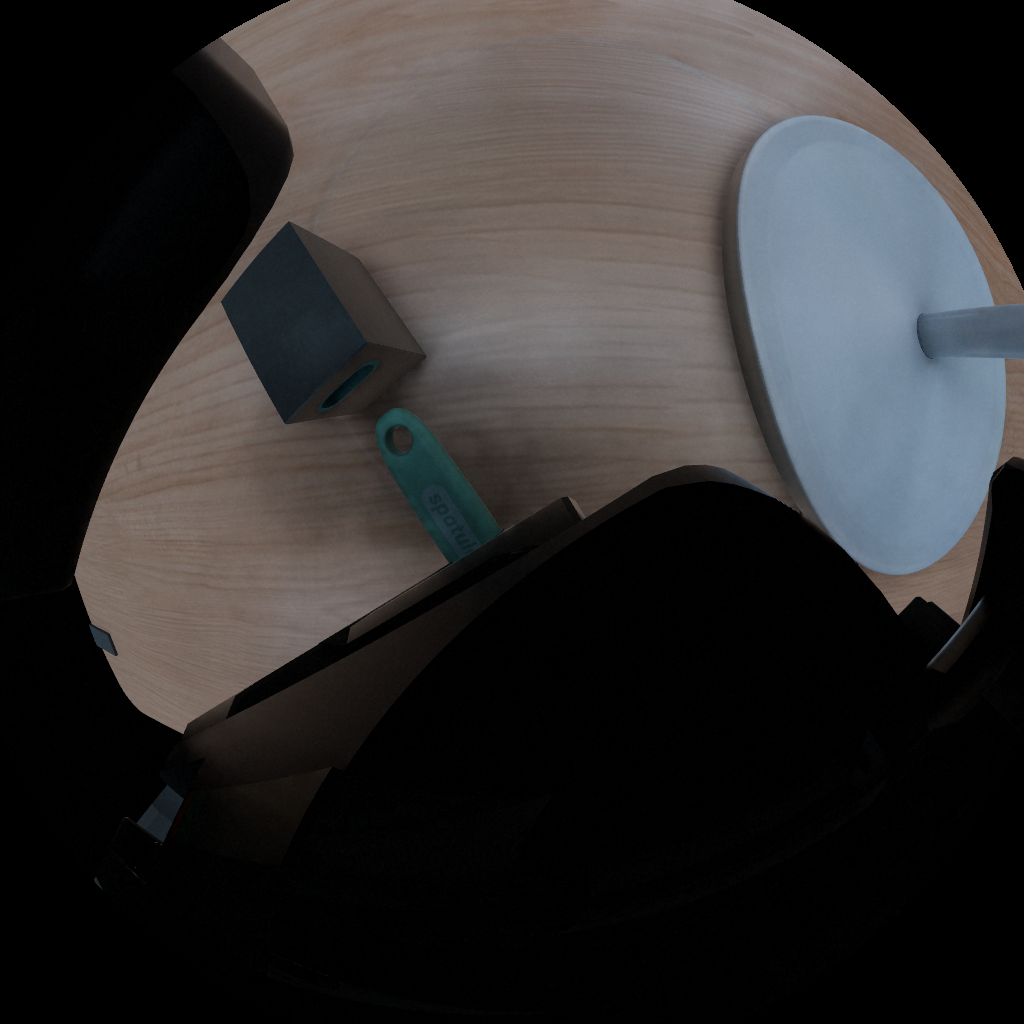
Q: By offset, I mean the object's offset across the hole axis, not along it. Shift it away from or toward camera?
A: Toward
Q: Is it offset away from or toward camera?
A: Away
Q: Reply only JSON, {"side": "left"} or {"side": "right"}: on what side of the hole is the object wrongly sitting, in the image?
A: {"side": "right"}
